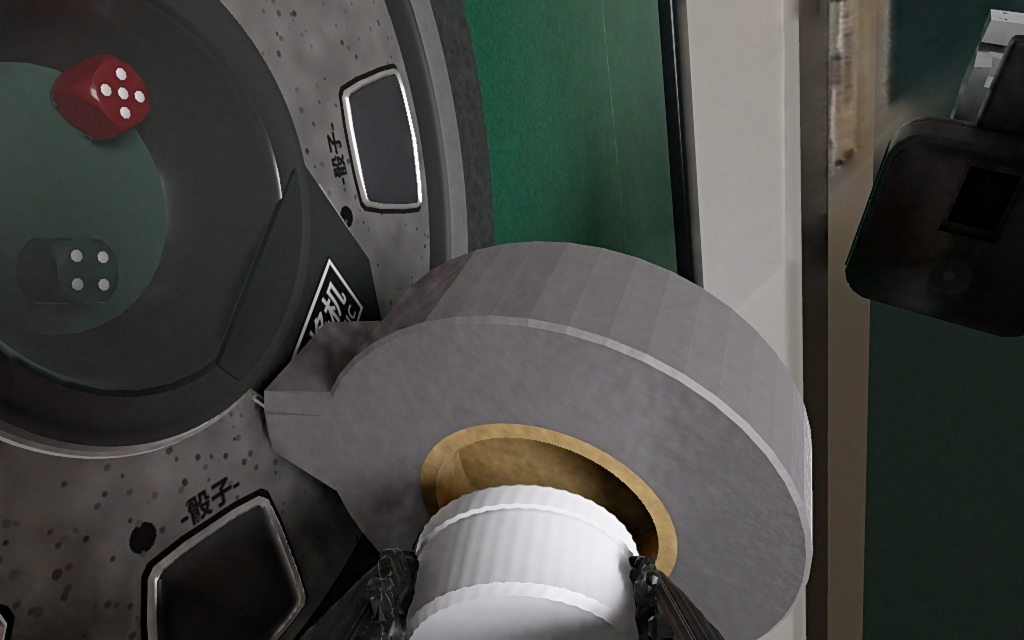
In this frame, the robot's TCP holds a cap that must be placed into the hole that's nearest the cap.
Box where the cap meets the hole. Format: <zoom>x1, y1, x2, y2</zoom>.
<zoom>350, 170, 820, 640</zoom>
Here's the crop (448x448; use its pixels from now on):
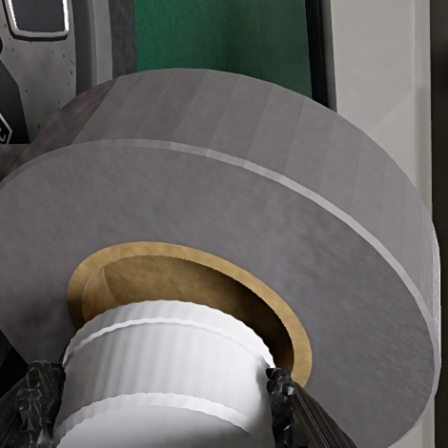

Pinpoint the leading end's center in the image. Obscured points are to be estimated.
(168, 371)

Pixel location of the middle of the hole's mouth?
(183, 336)

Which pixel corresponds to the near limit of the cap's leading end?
(191, 300)

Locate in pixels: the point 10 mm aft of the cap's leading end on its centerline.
(165, 433)

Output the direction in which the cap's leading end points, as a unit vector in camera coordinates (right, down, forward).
[0.06, -0.56, 0.83]

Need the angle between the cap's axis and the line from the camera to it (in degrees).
53 deg

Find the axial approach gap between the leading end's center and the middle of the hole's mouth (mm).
6.5 mm

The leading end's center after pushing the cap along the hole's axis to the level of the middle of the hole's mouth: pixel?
(181, 336)

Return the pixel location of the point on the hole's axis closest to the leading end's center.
(170, 370)

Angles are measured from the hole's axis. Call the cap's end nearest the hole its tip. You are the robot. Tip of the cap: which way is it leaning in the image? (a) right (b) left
b

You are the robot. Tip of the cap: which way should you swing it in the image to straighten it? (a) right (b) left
a

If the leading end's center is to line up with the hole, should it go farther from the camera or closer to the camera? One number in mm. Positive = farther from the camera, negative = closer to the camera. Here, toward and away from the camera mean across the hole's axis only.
-0.2

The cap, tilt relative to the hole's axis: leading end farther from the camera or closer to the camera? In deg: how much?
farther, 6 deg

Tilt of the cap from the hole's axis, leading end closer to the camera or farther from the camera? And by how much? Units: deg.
farther, 6 deg
